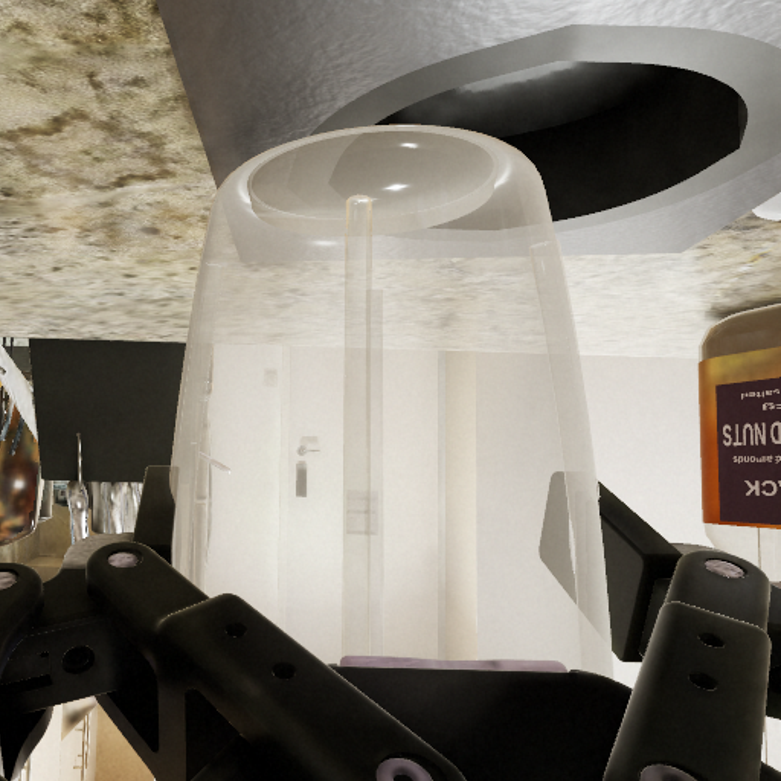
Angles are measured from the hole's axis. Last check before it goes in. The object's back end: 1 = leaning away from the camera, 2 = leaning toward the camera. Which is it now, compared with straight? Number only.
1
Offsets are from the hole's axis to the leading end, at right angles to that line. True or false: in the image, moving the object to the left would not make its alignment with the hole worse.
False
